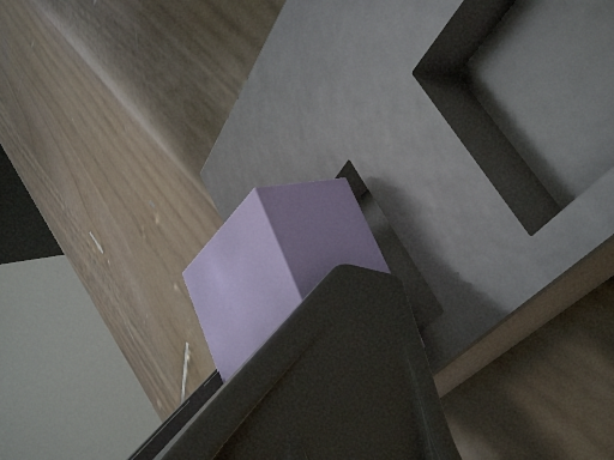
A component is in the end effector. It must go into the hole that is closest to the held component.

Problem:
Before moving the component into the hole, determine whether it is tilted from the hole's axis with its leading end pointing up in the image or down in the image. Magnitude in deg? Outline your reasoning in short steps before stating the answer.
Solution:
Leading end at x=334, y=295
10 mm back along its center line: x=290, y=307
If it were straight, that would be at x=290, y=307
The difference has a component of 0.0 px down in the image
At about 5.82 px/mm, that's 0.0 / 5.82 = 0.0 mm
Its back end leans asin(0.0 / 10) = 0° that way
Answer: 0 deg
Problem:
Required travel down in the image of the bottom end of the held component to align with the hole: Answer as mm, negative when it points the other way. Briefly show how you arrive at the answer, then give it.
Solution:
Leading end at x=334, y=295, hole at x=348, y=281
Gap along the axis ≈ 4.1 mm
Pushed straight in, it lands at x=350, y=291
Its miss has a component of 10.5 px down in the image
Scale that way ≈ 5.39 px/mm
Offset = 10.5 / 5.39 = 1.9 mm
Answer: -1.9
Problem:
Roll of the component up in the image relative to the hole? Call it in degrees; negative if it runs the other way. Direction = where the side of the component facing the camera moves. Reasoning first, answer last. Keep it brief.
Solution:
Across its leading end, its midline runs from x=301, y=220 to x=369, y=377
Matched to the hole, that would run from x=295, y=227 to x=376, y=372
So it's rolled about 8° down in the image
Answer: -8
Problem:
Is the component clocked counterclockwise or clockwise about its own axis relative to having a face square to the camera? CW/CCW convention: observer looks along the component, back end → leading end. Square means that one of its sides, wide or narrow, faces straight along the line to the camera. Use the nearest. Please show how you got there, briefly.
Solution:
Across its leading end, its midline runs from x=301, y=220 to x=369, y=377
Square to the camera, that would run from x=312, y=212 to x=356, y=381
So it's rolled about 15° counterclockwise
Answer: counterclockwise
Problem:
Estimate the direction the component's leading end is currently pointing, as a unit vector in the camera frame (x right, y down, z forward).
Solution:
[0.78, -0.13, 0.61]
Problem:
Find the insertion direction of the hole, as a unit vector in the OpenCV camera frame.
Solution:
[0.78, -0.13, 0.61]
